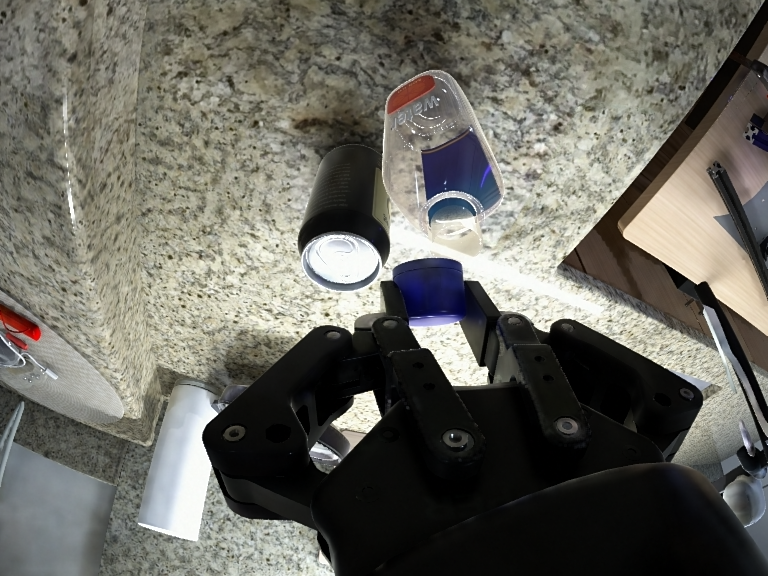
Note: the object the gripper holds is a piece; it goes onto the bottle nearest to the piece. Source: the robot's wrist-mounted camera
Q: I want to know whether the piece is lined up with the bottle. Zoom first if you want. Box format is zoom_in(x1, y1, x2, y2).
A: zoom_in(350, 170, 530, 350)
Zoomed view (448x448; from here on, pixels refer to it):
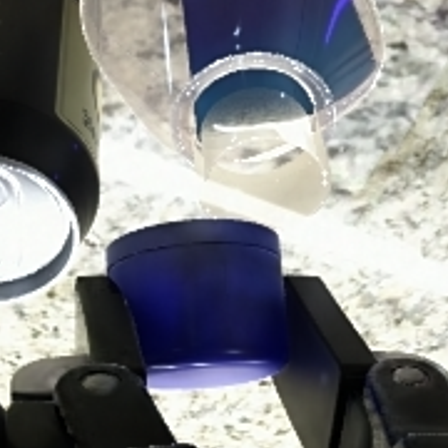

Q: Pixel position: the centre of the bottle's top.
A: (264, 186)

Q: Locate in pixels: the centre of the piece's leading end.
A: (192, 245)

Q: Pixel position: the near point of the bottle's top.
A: (259, 131)

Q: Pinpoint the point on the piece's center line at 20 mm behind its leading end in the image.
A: (201, 358)

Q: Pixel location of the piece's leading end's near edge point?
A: (183, 219)

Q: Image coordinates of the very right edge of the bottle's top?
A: (332, 177)

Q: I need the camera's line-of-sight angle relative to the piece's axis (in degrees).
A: 73°

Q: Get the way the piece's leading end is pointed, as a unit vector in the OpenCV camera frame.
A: [-0.05, -0.97, 0.25]

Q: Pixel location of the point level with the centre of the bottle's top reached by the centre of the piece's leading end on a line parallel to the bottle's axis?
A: (188, 194)

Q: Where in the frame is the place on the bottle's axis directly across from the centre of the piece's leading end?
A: (273, 237)

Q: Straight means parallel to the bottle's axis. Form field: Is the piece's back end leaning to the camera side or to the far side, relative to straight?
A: The back end leans 29° to the far side.

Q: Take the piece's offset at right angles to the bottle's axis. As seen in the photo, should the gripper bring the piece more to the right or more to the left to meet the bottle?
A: It should bring it more to the right.

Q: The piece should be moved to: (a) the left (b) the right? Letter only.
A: b

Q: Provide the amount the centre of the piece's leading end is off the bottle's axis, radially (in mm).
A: 14.2 mm
